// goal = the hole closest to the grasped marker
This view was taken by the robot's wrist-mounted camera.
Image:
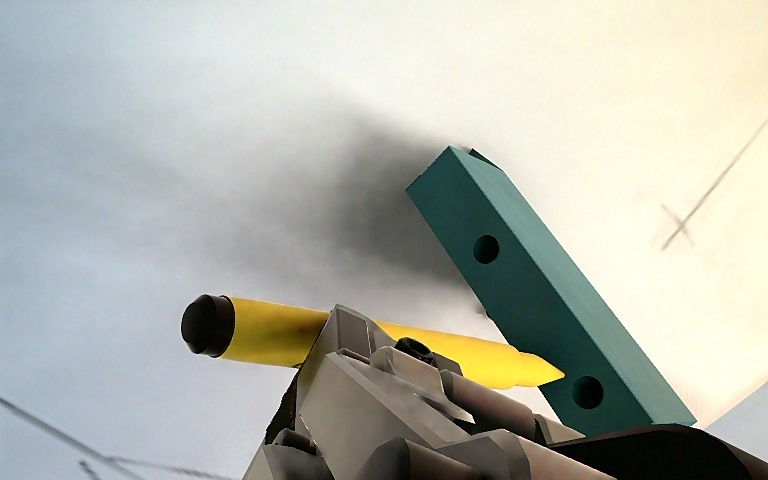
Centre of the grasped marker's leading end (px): (563, 375)
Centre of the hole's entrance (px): (587, 392)
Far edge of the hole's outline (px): (571, 391)
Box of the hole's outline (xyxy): [571, 375, 603, 409]
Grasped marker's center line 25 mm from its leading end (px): (496, 365)
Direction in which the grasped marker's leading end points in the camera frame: [0.74, 0.19, 0.65]
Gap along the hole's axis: 2.4 mm
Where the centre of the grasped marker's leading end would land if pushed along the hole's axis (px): (568, 375)
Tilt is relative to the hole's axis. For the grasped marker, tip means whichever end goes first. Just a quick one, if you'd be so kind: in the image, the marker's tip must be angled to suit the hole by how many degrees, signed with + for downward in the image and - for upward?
-2°
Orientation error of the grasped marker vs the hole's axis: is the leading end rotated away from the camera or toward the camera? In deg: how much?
11° toward
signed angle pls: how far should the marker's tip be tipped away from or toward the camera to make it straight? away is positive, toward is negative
+11°
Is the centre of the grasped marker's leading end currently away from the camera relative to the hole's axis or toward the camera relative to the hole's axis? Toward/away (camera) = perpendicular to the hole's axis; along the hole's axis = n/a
Away
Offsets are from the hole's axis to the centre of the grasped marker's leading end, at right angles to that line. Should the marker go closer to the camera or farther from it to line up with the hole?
Closer
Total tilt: 11°
